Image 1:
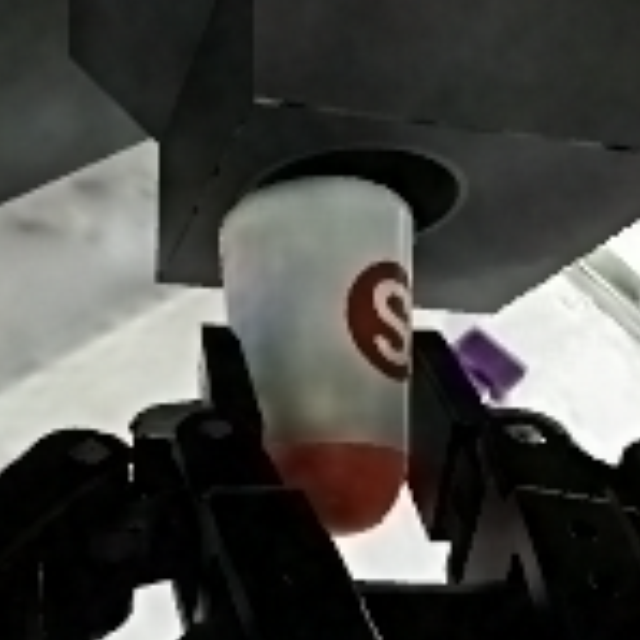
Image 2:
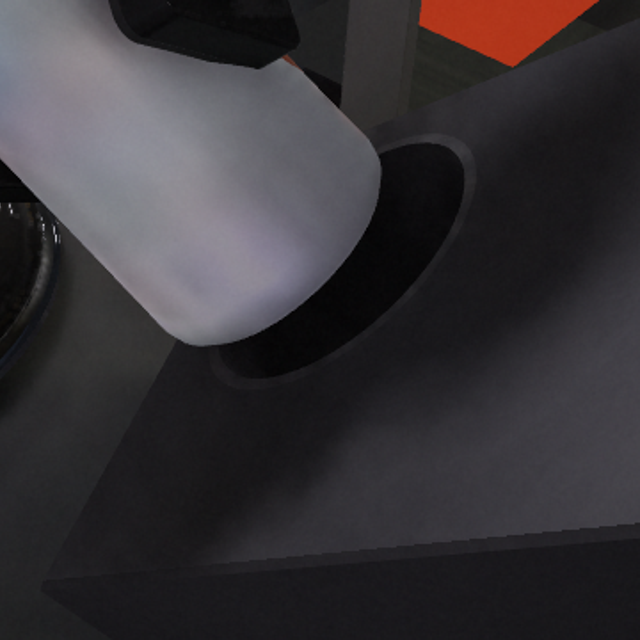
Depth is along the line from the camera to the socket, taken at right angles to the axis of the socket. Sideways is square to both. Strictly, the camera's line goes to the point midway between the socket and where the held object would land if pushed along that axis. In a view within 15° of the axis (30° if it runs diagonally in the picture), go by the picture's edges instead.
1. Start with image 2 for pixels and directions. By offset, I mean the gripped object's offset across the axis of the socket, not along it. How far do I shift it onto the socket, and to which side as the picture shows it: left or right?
4.5 mm to the right

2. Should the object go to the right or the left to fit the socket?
It should go to the right.

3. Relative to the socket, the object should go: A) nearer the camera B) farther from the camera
A

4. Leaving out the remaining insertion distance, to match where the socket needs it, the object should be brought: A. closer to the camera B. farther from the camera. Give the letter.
A

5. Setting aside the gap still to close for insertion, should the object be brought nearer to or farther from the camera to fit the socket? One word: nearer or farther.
nearer
